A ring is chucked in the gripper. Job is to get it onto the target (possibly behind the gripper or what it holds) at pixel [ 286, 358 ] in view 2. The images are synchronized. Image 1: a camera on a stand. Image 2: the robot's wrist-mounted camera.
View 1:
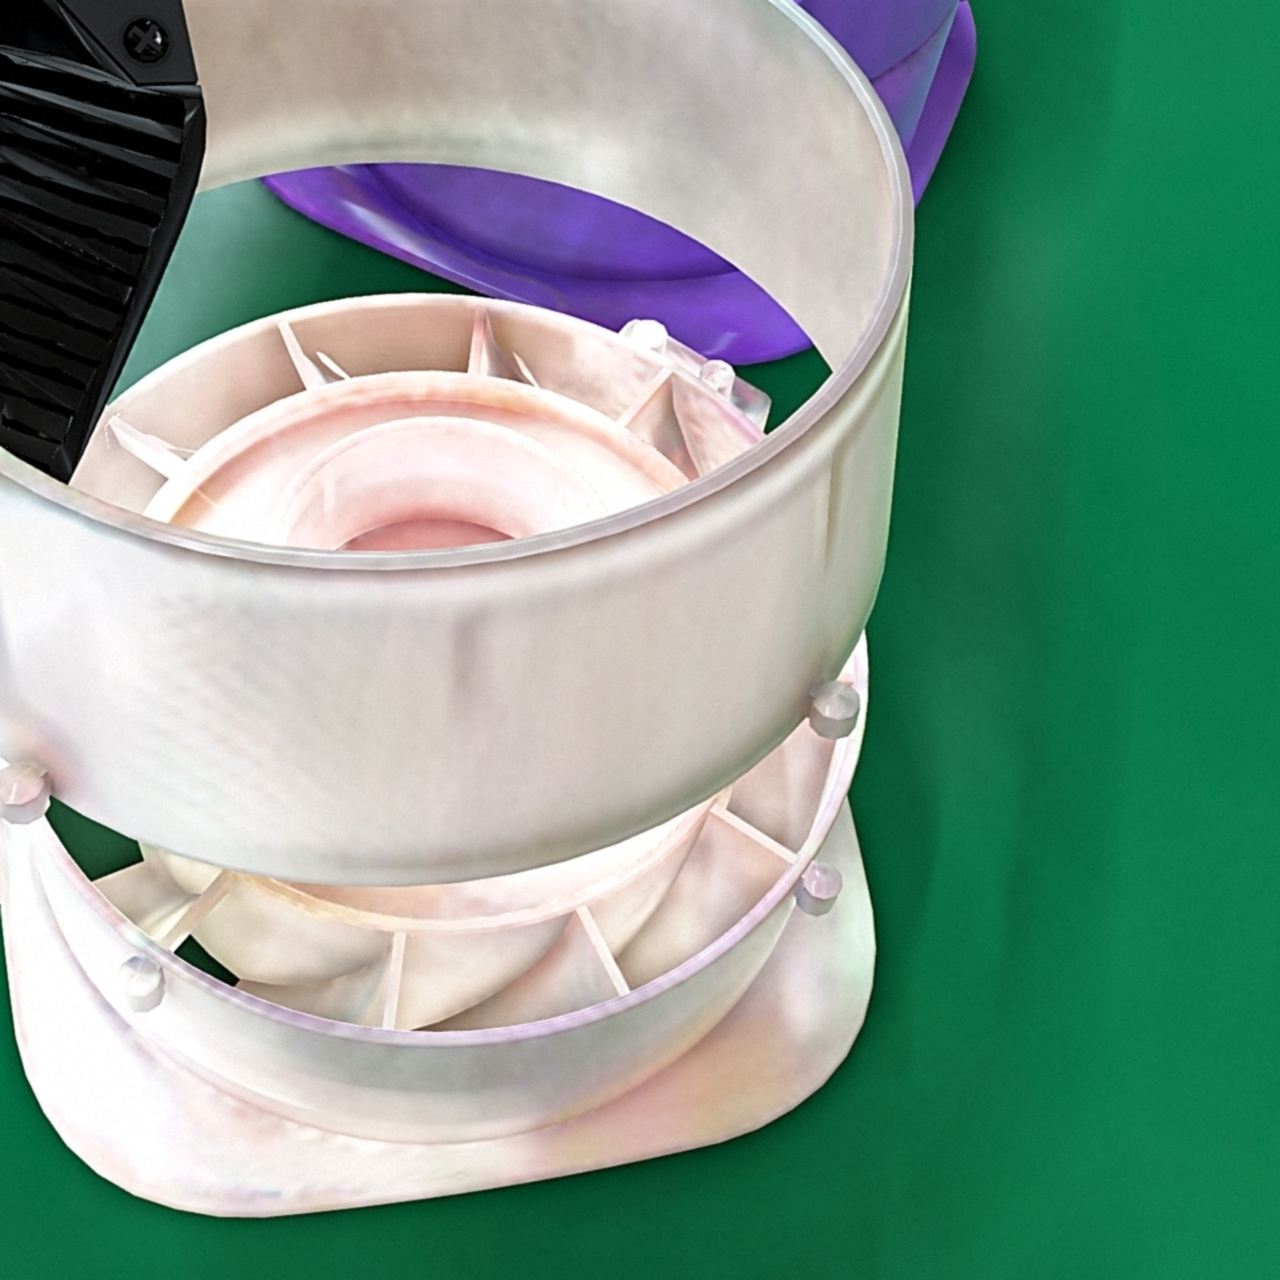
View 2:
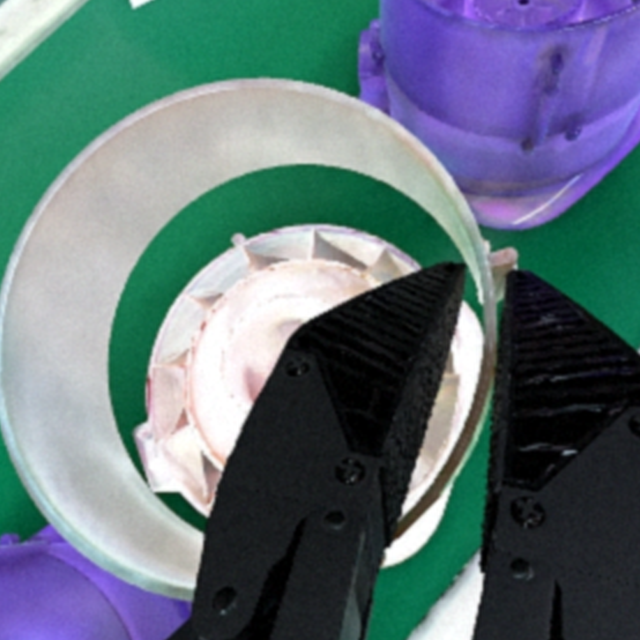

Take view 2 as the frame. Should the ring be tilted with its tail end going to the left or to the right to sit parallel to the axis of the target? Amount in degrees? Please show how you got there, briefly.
Leading end at [286, 348]
30 mm back along its center line: [252, 333]
If it were straight, that would be at [255, 317]
The difference has a component of 2.5 px to the left
At about 3.74 px/mm, that's 2.5 / 3.74 = 0.7 mm
Its tail end leans asin(0.7 / 30) = 1° that way, so its leading end points to the right
Answer: 1° right
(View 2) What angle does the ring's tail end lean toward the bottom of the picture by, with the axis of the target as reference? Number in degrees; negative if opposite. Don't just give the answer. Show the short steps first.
Leading end at [286, 348]
30 mm back along its center line: [252, 333]
If it were straight, that would be at [255, 317]
The difference has a component of 15.2 px toward the bottom of the picture
At about 3.7 px/mm, that's 15.2 / 3.7 = 4.1 mm
Its tail end leans asin(4.1 / 30) = 8° that way, so its leading end points toward the top of the picture
Answer: 8
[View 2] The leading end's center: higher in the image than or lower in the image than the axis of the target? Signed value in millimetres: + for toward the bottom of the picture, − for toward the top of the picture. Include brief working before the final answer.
Leading end at [286, 348], target at [286, 358]
Gap along the axis ≈ 21.8 mm
Pushed straight on, it lands at [302, 365]
Its miss has a component of 7.6 px toward the bottom of the picture
Scale that way ≈ 2.75 px/mm
Offset = 7.6 / 2.75 = 2.8 mm
Answer: 2.8
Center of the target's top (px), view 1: [444, 560]
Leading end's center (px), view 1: [398, 469]
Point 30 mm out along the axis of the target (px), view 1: [454, 430]
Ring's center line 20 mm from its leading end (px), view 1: [395, 356]
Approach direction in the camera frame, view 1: [-0.12, 0.51, 0.85]
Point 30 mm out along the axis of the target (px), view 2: [259, 333]
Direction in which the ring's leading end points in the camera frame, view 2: [0.18, 0.16, 0.97]
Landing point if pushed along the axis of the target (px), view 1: [395, 561]
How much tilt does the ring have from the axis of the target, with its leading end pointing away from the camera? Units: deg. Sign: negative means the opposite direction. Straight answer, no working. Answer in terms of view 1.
-7
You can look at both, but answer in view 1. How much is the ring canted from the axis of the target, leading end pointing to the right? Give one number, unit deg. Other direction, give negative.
3
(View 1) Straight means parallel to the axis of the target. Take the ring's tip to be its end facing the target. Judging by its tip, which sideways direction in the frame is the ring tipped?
Right
